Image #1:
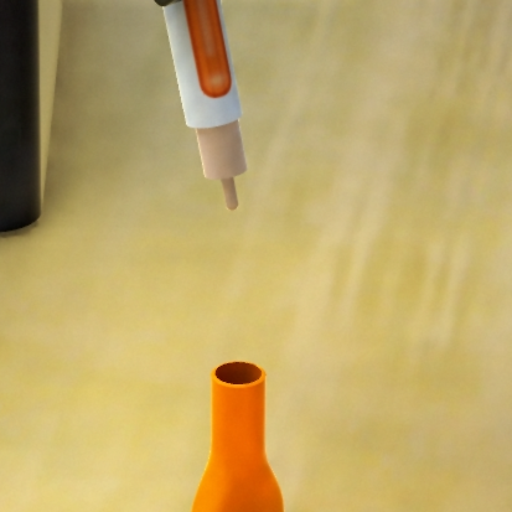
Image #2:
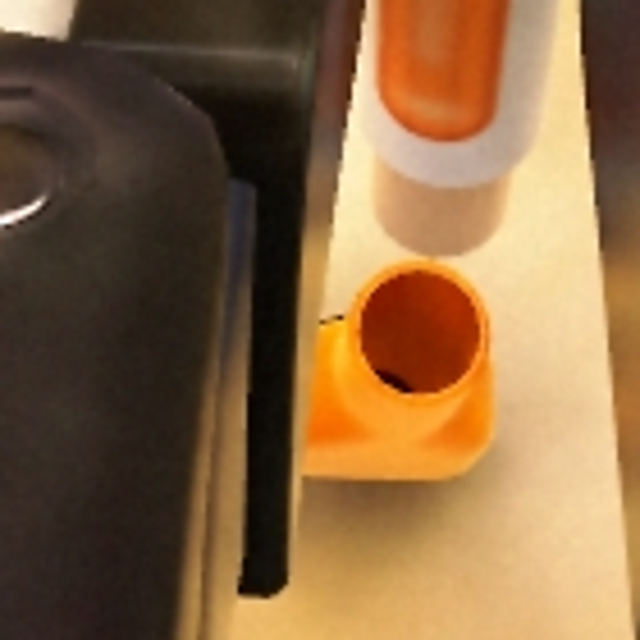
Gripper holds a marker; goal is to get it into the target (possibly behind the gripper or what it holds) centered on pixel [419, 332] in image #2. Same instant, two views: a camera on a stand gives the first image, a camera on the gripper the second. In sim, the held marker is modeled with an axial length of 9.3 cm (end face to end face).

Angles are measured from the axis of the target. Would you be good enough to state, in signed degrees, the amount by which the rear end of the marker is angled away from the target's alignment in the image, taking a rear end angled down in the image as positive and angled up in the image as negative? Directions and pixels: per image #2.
-12.8°

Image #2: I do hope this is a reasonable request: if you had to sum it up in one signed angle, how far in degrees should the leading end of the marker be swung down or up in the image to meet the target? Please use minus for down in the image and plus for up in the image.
+12.8°

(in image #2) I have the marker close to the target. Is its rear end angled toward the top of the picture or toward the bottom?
Top

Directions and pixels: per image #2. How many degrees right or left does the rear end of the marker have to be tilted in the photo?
2.6° right.

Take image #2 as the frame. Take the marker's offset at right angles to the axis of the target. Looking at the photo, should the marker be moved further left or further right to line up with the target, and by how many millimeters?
Further right, 2.8 mm

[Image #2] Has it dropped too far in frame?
Yes

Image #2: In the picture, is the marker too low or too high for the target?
It's too low in the picture.
